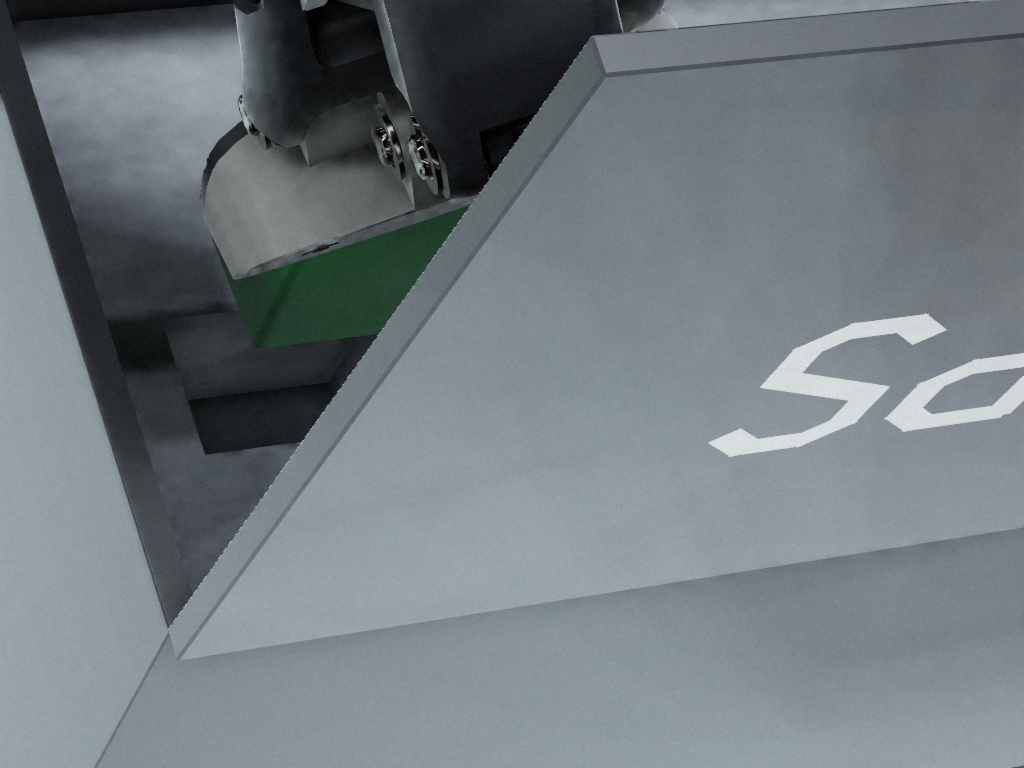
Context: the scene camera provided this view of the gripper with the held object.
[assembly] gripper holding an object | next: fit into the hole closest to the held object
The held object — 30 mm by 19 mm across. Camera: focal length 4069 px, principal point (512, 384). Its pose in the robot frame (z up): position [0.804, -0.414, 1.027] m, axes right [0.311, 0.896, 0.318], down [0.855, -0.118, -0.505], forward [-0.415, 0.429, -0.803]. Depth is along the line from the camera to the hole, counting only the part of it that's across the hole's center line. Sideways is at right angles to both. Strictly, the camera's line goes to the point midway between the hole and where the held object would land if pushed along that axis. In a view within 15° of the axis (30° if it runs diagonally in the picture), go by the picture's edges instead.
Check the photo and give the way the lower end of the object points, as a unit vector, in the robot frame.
[0.05, -0.03, -1.00]

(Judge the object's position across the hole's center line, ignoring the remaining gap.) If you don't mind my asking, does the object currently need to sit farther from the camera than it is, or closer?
closer

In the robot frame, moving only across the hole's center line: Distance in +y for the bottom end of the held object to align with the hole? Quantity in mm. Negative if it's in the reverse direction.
-2.5

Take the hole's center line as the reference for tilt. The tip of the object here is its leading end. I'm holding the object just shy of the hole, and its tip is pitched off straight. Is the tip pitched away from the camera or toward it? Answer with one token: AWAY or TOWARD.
TOWARD

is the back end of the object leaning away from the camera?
yes

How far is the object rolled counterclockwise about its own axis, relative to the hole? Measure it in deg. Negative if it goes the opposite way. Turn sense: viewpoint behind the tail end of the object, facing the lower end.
+1

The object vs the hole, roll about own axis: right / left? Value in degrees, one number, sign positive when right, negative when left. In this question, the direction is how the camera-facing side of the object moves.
+1

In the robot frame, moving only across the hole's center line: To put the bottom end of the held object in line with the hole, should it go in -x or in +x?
+x

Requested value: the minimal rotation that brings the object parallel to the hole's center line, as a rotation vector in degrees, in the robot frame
[1, 3, 0]
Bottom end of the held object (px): (332, 282)
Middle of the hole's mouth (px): (293, 372)
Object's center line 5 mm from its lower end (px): (343, 260)
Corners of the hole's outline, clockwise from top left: (159, 318), (378, 292), (425, 425), (204, 455)
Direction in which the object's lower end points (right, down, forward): [-0.32, 0.55, 0.77]
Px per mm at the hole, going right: 7.4

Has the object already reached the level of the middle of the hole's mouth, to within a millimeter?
No
